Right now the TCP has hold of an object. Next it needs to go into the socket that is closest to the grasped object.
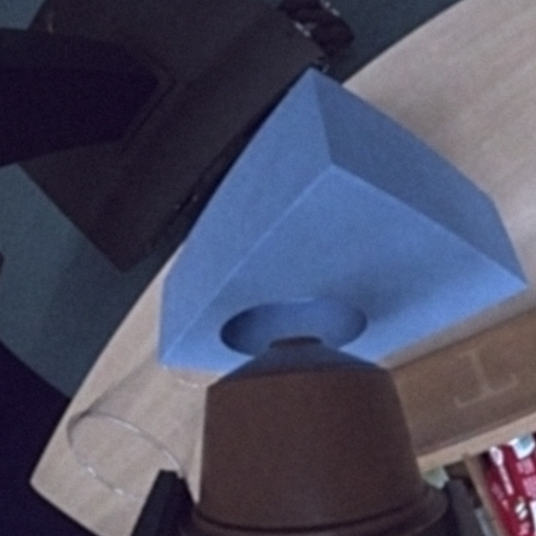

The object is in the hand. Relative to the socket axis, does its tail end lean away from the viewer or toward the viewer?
Away
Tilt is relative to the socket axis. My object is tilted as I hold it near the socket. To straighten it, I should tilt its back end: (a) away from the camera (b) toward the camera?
b
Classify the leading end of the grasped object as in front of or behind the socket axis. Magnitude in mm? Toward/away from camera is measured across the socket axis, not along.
30.8 mm in front
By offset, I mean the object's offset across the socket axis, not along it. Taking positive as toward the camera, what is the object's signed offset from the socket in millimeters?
+30.8 mm
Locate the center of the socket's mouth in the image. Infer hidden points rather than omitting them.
(294, 333)
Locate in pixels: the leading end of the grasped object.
(295, 341)
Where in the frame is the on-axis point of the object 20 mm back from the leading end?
(304, 437)
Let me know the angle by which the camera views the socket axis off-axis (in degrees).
67
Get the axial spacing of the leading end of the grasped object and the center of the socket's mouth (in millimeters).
14.5
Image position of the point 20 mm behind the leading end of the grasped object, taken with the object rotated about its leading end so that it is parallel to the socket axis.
(305, 437)
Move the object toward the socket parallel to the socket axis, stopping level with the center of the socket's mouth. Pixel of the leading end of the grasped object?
(290, 281)
